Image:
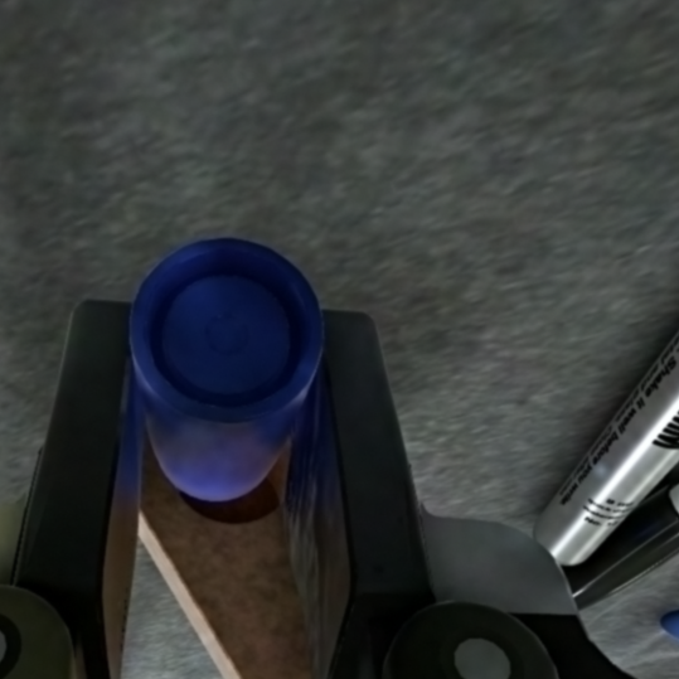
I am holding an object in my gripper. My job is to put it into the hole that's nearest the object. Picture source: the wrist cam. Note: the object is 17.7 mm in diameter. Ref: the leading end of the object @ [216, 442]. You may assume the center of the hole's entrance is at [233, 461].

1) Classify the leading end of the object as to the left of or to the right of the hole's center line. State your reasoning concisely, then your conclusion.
Leading end at [216, 442], hole at [233, 461]
Gap along the axis ≈ 8.3 mm
Pushed straight in, it lands at [215, 461]
Its miss has a component of 18.8 px to the left
Scale that way ≈ 6.59 px/mm
Offset = 18.8 / 6.59 = 2.9 mm
Answer: Left

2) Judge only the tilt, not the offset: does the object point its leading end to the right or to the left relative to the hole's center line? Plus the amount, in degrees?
Left, 1 deg

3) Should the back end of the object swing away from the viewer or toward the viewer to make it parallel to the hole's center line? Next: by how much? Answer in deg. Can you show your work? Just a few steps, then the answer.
If it were straight, the object would be seen about 21° from end-on
It's seen about 12° from end-on
Its back end leans 21 - 12 = 9° toward the viewer, so its leading end points away from the viewer
Answer: Away, 9 deg

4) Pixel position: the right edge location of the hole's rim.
[297, 467]

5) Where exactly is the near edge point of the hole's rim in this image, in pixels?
[229, 523]

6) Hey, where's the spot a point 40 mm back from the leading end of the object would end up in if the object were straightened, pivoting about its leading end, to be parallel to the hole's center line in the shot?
[223, 291]

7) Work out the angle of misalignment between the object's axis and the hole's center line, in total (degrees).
8 deg
